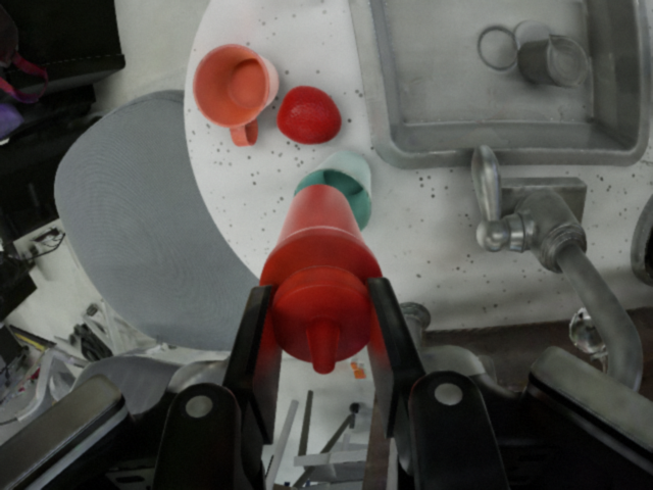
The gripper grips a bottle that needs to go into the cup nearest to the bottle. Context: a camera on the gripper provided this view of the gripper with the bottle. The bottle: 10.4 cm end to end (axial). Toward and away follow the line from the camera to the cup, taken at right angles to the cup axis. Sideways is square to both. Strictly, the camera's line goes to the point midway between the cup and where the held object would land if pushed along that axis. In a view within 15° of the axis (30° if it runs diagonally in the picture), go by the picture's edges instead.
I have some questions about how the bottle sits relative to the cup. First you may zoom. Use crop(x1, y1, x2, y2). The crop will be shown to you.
crop(170, 40, 490, 360)
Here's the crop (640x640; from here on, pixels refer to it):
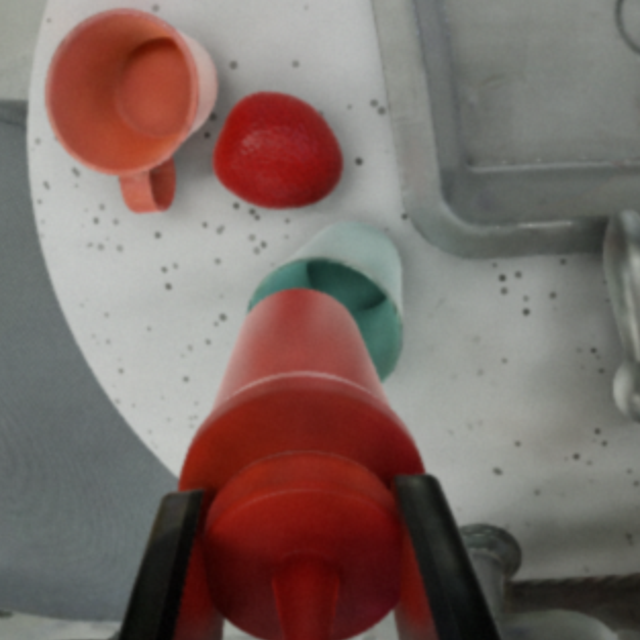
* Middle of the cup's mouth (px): (322, 334)
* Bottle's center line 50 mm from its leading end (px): (301, 435)
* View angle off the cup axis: 26°
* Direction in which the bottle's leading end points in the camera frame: [-0.03, -0.41, 0.91]
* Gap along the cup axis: 29.0 mm
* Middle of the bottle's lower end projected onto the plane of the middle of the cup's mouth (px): (319, 305)
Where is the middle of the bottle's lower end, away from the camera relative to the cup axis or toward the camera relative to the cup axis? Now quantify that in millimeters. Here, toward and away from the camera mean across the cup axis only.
Toward, 8.2 mm
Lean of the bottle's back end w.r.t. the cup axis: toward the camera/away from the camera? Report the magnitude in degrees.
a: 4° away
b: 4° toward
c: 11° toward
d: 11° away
c
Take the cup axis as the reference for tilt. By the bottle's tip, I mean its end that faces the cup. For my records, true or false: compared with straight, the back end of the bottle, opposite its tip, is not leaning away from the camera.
True
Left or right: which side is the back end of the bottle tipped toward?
Right
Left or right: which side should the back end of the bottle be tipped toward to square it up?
Left
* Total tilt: 14°
